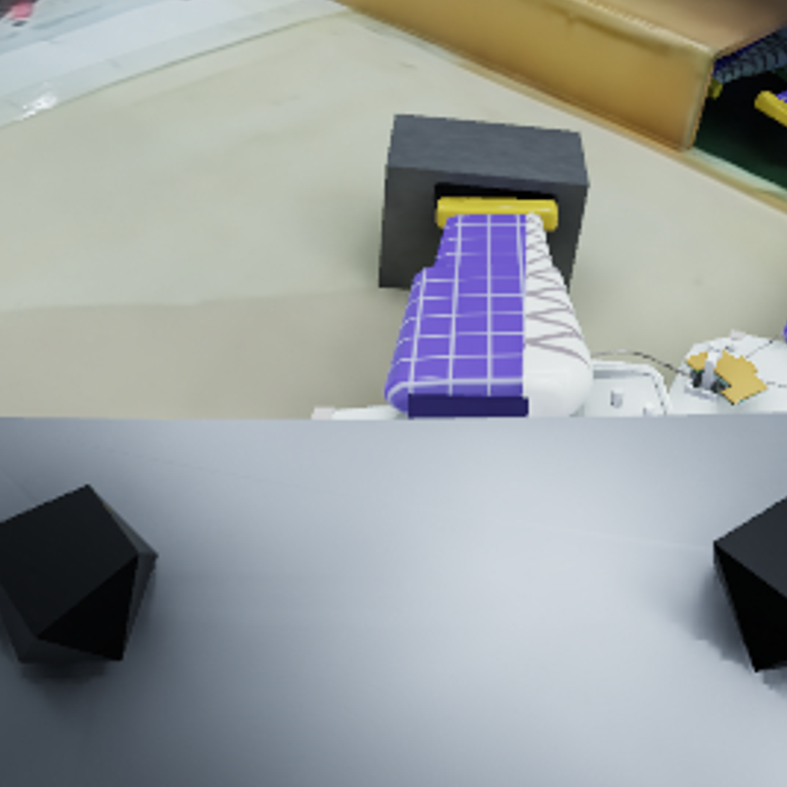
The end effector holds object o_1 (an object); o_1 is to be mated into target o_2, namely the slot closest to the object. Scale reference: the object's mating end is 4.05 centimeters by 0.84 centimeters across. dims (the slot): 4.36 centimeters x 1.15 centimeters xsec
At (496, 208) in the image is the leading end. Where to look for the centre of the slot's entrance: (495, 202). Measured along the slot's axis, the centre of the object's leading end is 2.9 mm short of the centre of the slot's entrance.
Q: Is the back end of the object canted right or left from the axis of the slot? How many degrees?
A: 0 deg
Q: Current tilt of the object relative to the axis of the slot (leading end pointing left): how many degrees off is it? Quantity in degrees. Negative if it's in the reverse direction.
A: 0
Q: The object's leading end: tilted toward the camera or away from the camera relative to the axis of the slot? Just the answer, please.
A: away
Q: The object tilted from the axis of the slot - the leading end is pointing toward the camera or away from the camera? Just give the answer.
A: away
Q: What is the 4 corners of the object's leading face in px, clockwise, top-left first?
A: (438, 196), (555, 198), (554, 220), (438, 217)
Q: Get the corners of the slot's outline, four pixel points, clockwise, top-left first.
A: (433, 181), (559, 194), (554, 222), (431, 210)
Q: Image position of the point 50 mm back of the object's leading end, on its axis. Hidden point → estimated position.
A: (497, 274)
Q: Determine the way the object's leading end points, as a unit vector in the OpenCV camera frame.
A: [0.00, -0.50, 0.86]
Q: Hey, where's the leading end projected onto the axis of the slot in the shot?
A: (495, 206)
